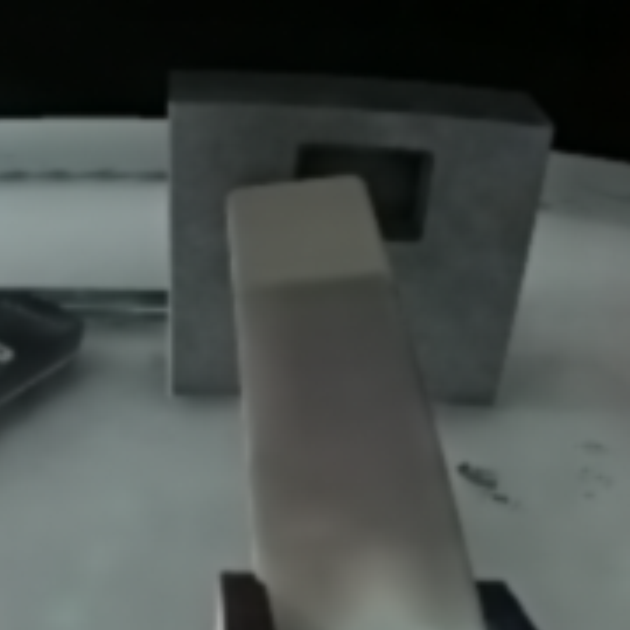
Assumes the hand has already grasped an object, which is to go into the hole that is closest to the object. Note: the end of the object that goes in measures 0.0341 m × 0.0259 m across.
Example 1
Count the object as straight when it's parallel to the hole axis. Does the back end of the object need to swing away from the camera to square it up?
No

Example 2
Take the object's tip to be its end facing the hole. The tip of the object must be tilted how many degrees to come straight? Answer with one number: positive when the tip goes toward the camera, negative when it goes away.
-4°

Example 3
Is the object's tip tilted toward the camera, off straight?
Yes.

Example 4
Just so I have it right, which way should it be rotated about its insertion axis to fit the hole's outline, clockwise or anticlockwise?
Clockwise

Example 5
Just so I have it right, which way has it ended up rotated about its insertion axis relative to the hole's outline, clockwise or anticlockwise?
Anticlockwise

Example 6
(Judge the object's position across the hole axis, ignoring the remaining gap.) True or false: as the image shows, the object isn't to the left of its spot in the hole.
False
